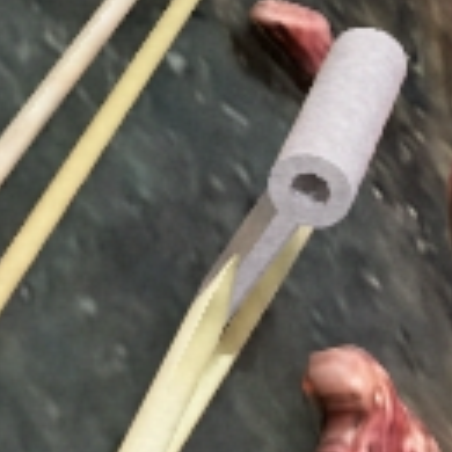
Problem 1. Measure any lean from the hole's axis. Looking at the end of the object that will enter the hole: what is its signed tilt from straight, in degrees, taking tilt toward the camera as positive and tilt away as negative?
-4°
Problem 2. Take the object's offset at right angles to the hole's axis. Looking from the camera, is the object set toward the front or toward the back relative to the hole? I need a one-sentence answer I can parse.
It is set toward the back.
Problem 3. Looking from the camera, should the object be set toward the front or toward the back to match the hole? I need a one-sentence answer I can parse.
It should be set toward the front.
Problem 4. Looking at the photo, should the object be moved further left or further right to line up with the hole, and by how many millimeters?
Further right, 5.1 mm
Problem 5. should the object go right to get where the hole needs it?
yes
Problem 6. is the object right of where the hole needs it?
no
